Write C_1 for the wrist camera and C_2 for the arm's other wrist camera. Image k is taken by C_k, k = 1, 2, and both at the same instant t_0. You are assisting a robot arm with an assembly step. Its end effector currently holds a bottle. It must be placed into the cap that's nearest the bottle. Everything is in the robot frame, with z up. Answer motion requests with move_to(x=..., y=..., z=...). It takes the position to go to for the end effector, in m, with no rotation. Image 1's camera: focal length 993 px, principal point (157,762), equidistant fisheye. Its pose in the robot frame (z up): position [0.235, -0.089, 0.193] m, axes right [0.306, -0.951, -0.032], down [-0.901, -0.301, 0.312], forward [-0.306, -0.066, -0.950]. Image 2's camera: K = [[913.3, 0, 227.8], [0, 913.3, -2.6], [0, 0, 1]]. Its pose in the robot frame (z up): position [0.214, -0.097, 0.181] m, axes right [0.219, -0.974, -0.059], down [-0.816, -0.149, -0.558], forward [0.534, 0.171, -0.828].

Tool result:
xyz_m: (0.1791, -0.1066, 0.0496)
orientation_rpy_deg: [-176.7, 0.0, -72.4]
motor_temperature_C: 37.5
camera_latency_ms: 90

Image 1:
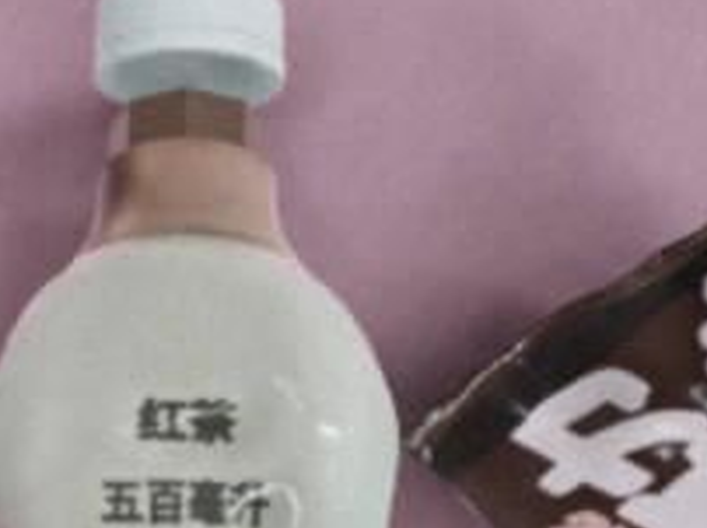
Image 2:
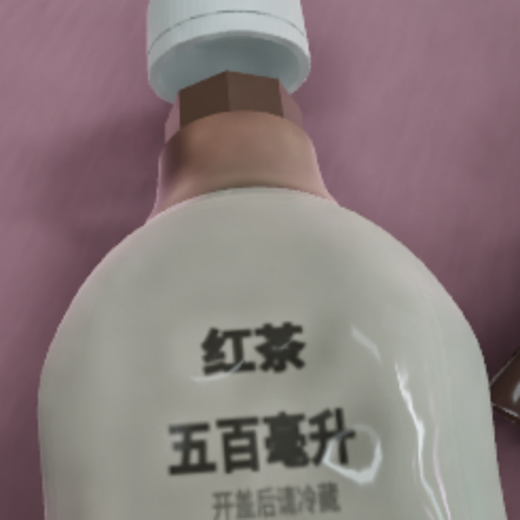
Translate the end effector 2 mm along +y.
move_to(x=0.1791, y=-0.1046, z=0.0496)

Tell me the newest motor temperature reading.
37.5 C
